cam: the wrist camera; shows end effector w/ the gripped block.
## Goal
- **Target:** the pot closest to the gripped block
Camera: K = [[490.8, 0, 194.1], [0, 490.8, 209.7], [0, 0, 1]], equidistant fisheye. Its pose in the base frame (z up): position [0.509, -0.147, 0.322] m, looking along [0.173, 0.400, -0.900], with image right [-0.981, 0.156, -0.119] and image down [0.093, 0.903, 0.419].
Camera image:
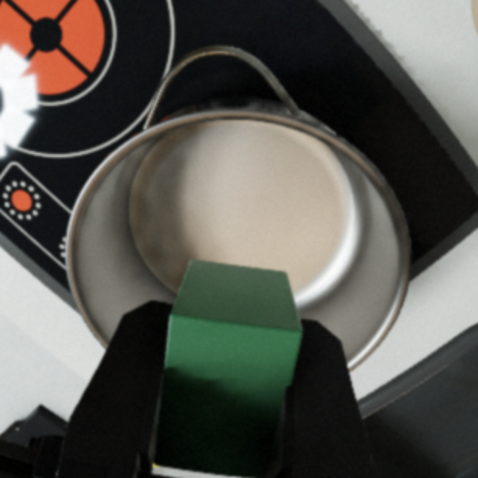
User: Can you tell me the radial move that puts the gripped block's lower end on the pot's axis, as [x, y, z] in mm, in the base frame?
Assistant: [0.9, 8.4, 0.0]
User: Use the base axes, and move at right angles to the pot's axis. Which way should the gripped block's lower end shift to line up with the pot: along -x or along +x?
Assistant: +x
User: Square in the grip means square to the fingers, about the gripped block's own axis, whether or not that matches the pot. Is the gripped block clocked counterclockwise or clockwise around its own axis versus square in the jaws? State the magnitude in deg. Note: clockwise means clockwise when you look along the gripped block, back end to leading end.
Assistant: 0°
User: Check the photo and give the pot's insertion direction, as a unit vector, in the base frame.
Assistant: [0.00, 0.00, -1.00]
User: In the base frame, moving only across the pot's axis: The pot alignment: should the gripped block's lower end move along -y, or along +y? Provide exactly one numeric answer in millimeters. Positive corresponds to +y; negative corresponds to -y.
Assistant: +8.4
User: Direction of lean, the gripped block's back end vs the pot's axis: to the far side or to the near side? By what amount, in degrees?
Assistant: 14° to the near side
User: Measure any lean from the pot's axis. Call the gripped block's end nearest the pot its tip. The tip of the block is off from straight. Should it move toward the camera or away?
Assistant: toward
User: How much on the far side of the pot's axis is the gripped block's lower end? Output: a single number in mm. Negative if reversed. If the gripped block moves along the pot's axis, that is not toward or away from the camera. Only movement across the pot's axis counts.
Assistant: -8.4
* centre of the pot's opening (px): (235, 285)
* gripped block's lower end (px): (229, 331)
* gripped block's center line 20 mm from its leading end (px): (226, 366)
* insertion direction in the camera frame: [0.12, -0.42, 0.90]
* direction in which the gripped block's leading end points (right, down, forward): [0.10, -0.18, 0.98]
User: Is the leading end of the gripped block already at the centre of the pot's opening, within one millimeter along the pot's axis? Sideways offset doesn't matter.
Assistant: no
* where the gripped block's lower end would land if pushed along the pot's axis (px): (235, 264)
